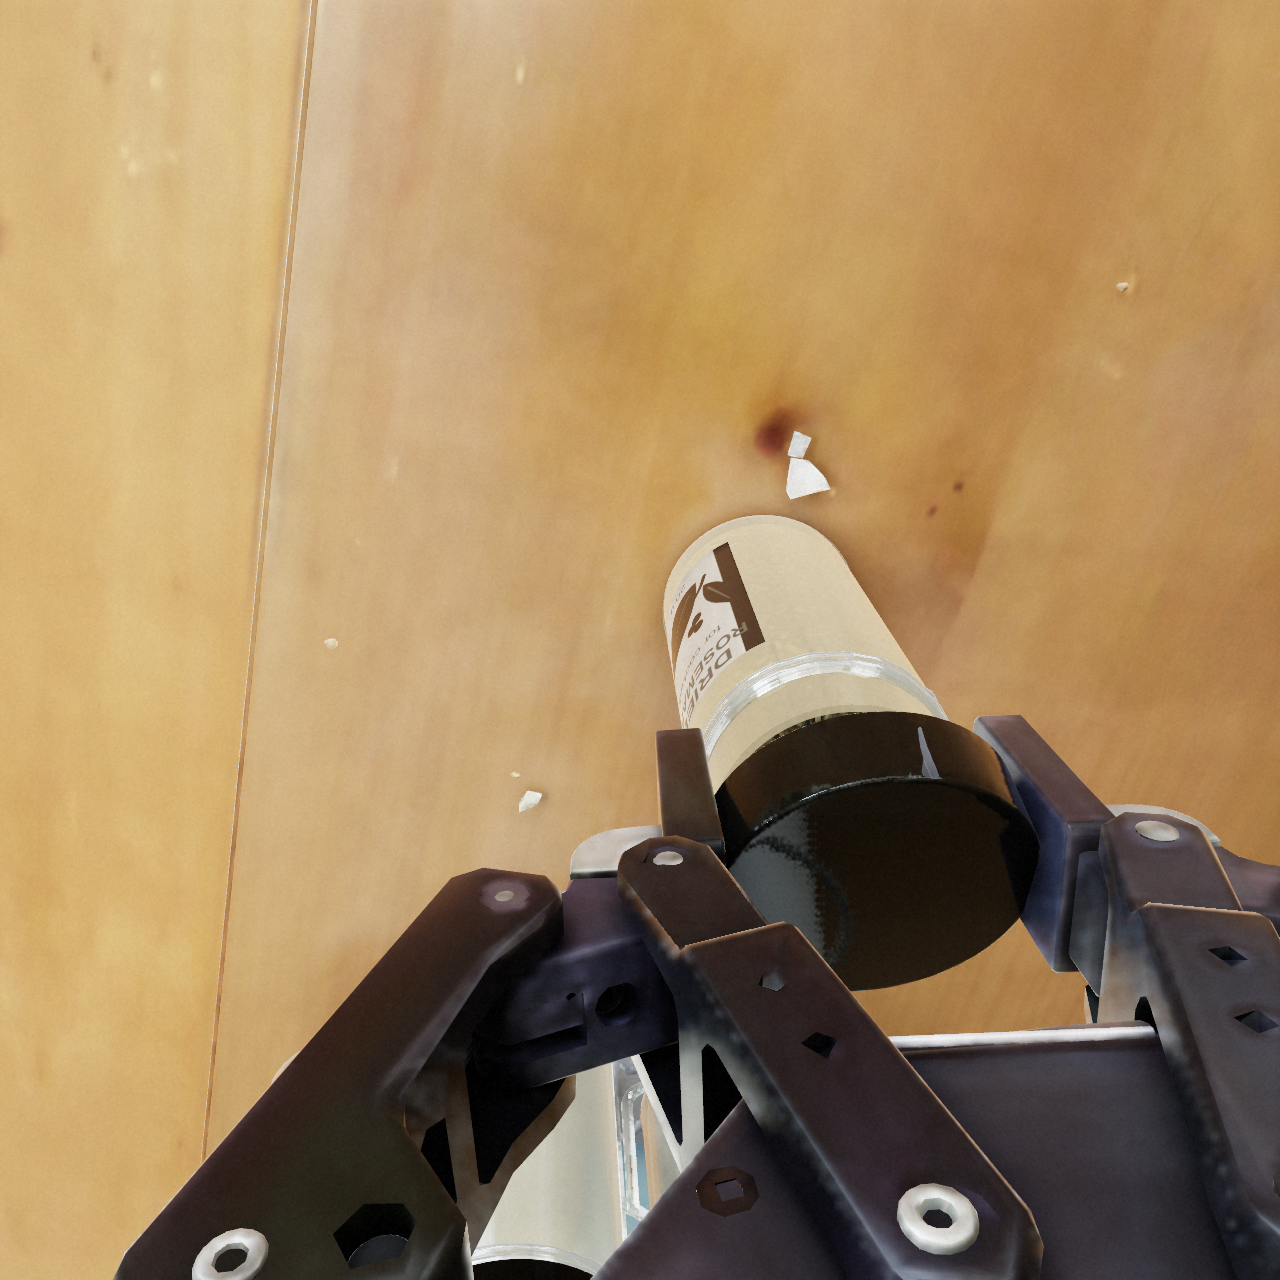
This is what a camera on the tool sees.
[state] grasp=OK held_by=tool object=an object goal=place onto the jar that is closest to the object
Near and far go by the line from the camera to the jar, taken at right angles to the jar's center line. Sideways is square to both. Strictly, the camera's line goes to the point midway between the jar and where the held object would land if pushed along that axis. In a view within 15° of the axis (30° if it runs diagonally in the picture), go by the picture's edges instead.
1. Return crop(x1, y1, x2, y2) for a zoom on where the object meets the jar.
crop(630, 510, 1100, 980)
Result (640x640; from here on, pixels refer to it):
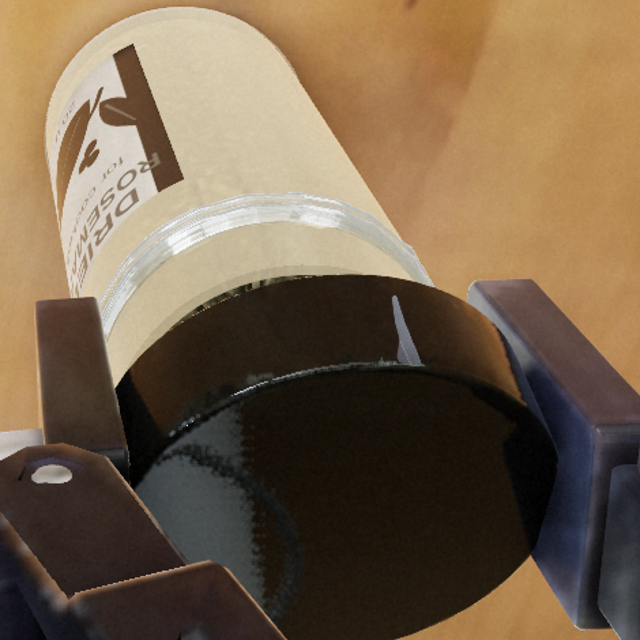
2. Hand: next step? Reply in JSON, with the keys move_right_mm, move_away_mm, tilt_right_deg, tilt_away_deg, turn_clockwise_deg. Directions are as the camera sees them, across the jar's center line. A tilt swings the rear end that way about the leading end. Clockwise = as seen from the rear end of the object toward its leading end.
{"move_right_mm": -1.7, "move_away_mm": 3.3, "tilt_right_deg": 5, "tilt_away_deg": -14, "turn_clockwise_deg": 0}
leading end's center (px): (308, 431)
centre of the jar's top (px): (288, 423)
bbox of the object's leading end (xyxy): [97, 271, 522, 564]
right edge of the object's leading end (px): (519, 368)
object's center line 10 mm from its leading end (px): (330, 506)
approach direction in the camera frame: [-0.05, -0.40, 0.91]
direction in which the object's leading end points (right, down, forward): [-0.06, -0.62, 0.79]
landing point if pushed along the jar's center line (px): (293, 394)
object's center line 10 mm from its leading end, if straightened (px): (331, 487)
